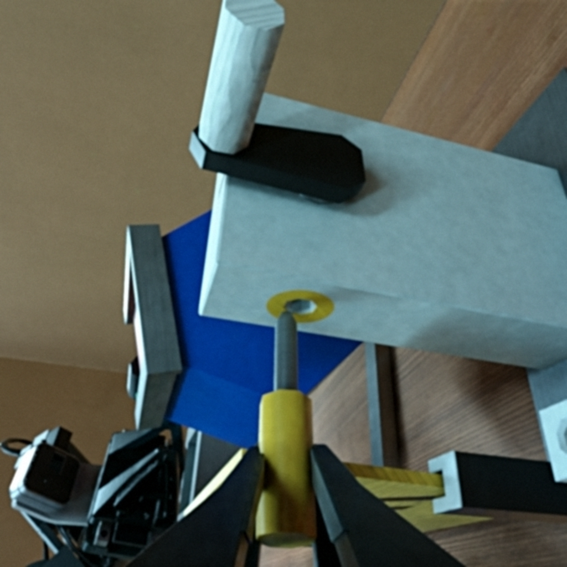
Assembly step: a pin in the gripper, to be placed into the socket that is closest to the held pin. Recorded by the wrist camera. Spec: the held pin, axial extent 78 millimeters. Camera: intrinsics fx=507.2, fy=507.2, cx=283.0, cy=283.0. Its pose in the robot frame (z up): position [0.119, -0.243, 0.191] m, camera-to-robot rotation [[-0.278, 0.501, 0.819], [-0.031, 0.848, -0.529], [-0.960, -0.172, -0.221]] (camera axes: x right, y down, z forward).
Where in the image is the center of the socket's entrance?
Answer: [300, 307]
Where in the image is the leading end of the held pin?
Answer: [286, 313]
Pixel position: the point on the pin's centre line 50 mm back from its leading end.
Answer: [285, 442]
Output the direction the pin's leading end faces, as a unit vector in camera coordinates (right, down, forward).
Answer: [0.01, -0.75, 0.66]
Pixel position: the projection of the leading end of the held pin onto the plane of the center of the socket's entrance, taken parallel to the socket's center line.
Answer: [286, 304]
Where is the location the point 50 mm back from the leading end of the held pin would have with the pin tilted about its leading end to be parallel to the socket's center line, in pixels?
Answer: [282, 450]
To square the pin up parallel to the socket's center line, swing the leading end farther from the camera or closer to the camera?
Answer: closer
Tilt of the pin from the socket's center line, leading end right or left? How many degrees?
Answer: left, 1°
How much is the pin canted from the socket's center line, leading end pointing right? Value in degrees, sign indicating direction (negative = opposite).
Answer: -1
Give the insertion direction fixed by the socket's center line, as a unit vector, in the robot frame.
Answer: [0.00, -1.00, 0.00]
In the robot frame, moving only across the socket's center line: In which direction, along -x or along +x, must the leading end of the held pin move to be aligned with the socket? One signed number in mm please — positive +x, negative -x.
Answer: +0.2
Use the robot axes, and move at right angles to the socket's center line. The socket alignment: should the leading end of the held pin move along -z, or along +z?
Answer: -z
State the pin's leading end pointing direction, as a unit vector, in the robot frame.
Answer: [0.16, -0.99, -0.02]
